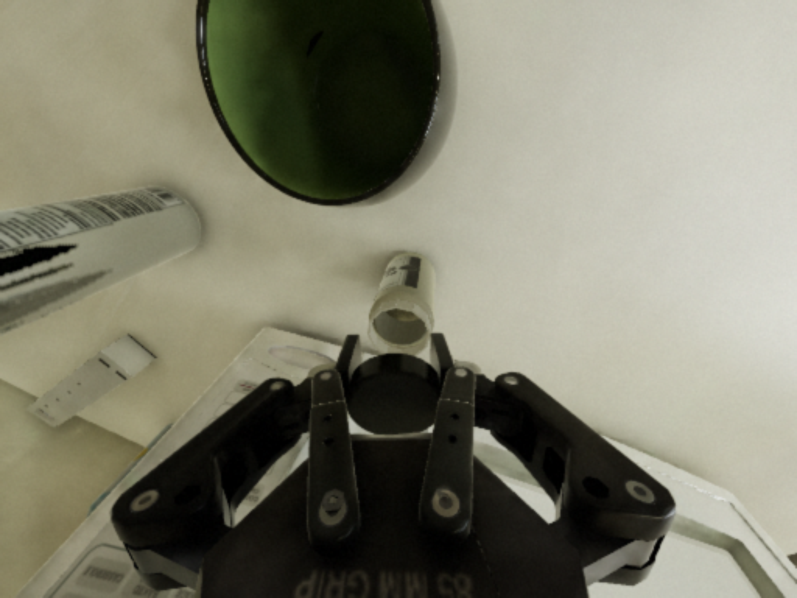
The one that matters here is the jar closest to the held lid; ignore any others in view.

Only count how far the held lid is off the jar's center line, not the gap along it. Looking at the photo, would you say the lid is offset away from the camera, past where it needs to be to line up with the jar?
Yes
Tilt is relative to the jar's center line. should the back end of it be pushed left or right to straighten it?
left
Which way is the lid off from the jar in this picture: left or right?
right
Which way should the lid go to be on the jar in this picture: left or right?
left
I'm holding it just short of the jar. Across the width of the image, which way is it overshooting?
To the right.
